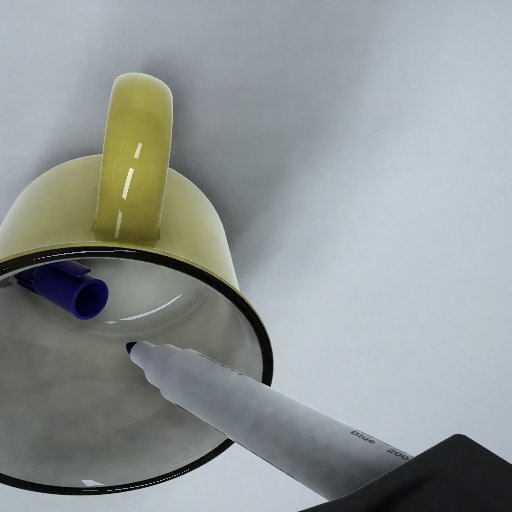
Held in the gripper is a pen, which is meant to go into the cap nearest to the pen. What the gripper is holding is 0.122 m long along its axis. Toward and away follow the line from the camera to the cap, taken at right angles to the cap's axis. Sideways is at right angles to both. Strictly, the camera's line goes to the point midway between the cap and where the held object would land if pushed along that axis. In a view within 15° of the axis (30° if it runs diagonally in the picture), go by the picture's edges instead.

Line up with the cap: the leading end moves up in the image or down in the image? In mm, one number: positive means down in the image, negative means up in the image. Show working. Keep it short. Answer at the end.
Leading end at (127, 345), cap at (91, 299)
Gap along the axis ≈ 25.6 mm
Pushed straight in, it lands at (79, 317)
Its miss has a component of 21.1 px down in the image
Scale that way ≈ 2.91 px/mm
Offset = 21.1 / 2.91 = 7.3 mm
Answer: -7.3
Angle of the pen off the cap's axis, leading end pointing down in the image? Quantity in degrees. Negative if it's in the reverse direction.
1
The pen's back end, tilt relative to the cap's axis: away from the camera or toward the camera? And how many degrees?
Toward, 13°
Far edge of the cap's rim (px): (102, 306)
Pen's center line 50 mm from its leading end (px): (233, 403)
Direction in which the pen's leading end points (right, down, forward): [-0.73, -0.16, 0.66]
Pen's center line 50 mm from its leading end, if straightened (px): (251, 416)
